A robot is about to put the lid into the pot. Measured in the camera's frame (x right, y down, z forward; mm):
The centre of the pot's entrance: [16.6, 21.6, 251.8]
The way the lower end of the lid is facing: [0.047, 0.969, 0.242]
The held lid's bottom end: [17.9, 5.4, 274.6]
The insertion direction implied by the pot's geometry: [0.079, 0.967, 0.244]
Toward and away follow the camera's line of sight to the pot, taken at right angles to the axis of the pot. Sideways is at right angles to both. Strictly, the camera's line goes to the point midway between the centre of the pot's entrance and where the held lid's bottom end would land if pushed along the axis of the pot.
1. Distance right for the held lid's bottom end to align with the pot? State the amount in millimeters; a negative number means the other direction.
-1
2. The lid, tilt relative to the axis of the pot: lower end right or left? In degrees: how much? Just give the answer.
1.8° left
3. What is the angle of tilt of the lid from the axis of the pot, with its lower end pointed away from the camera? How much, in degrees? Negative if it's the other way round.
-0.2
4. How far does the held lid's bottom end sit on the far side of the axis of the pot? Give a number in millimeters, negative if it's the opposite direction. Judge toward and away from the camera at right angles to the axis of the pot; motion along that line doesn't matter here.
26
